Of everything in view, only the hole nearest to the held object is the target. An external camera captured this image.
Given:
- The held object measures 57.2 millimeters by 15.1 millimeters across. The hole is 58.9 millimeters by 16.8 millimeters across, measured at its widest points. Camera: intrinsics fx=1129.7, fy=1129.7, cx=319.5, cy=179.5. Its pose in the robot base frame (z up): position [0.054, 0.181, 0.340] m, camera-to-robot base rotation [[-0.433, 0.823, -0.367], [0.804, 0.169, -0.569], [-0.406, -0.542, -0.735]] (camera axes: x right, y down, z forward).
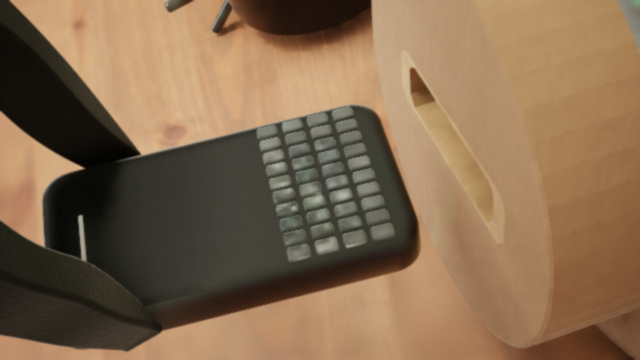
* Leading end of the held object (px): (400, 177)
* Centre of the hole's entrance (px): (449, 141)
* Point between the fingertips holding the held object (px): (129, 248)
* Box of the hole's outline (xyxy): [410, 67, 493, 222]
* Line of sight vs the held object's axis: 83°
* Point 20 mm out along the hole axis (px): (385, 161)
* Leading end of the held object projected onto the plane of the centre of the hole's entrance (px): (464, 156)
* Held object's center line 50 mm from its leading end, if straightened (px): (230, 231)
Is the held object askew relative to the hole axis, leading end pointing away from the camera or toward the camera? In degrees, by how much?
Toward, 7°
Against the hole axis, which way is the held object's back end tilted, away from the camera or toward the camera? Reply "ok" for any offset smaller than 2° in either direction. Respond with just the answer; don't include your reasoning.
Away
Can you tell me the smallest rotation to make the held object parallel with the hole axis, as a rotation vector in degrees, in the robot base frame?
[-4, 0, 7]
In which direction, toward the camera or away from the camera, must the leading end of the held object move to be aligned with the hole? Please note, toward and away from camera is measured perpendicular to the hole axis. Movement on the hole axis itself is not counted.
Away
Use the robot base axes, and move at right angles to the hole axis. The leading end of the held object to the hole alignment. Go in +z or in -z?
-z
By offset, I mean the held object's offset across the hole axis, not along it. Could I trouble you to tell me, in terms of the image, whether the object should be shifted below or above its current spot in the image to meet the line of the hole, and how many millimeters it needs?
Above, 5.5 mm
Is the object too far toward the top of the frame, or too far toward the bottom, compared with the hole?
Too far toward the bottom
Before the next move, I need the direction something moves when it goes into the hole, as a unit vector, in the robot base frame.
[-0.71, 0.61, -0.35]
